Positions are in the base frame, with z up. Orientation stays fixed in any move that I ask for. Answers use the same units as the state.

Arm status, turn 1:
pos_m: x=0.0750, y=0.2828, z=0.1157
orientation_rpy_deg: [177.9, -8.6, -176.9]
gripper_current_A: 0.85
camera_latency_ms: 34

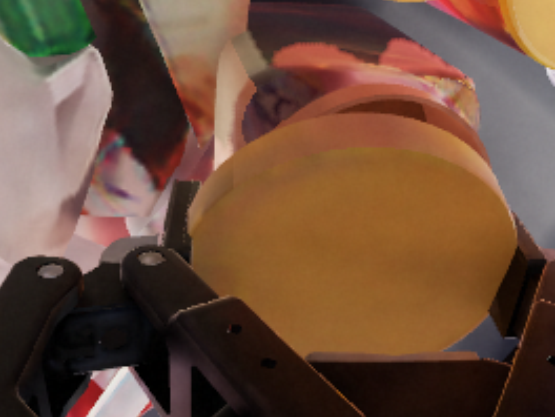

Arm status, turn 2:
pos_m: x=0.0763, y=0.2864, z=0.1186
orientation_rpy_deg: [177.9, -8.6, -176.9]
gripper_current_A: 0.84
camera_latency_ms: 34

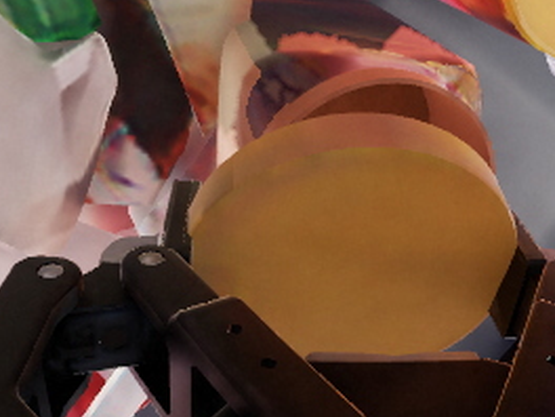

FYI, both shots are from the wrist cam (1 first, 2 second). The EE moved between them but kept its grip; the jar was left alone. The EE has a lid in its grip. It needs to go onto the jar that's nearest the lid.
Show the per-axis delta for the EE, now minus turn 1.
x=0.0013, y=0.0036, z=0.0029

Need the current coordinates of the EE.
x=0.0763, y=0.2864, z=0.1186

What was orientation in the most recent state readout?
[177.9, -8.6, -176.9]

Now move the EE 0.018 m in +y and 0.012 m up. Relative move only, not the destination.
x=0.0000, y=0.0180, z=0.0120
